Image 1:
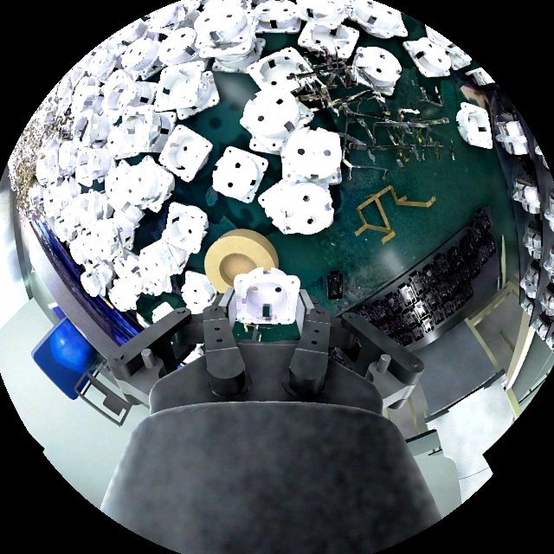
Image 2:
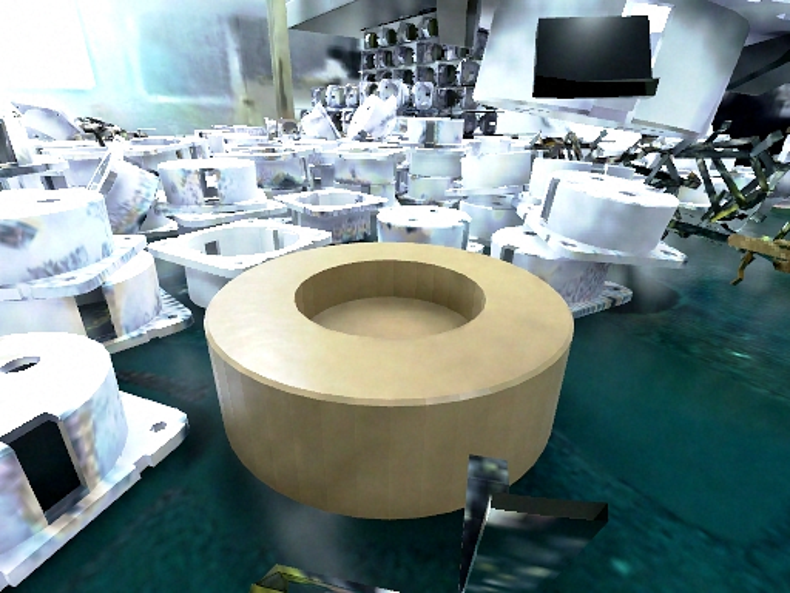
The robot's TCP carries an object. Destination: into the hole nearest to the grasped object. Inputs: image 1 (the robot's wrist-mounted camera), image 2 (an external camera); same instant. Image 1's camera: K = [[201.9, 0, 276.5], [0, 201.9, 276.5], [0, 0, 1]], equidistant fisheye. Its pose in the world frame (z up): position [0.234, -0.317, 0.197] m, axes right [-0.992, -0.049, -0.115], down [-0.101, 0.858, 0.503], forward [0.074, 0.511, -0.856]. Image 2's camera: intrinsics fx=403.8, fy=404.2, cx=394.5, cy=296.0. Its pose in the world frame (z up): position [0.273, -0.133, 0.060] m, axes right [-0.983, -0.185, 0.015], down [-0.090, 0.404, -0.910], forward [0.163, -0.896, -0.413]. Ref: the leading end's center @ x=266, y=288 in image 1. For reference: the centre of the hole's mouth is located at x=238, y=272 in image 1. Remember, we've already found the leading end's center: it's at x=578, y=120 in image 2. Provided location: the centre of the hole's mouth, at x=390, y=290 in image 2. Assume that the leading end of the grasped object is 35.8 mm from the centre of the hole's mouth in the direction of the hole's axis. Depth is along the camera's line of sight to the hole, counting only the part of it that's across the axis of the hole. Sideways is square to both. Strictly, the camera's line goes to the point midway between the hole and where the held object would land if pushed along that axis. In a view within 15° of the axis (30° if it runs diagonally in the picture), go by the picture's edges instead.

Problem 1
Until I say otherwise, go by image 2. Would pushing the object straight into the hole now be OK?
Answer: No. Tilt the object's rear end 9° left, pivoting on its leading end. Move the object 34.8 mm left and 8.4 mm towards the camera. Then guide it straight in.
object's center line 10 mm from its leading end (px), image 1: x=266, y=295
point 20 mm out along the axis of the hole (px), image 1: x=232, y=282
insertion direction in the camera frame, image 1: [0.11, -0.50, 0.86]
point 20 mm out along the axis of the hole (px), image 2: x=391, y=201
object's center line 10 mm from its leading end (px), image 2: x=597, y=61
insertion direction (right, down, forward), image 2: [-0.02, 0.91, 0.41]
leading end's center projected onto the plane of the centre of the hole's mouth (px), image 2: x=546, y=291
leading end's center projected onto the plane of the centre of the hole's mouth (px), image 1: x=272, y=268

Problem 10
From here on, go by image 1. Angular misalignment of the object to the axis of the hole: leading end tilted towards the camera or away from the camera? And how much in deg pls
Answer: 4° away

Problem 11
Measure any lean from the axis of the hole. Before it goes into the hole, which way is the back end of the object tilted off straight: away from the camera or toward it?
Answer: The back end is tilted 4° toward the camera.
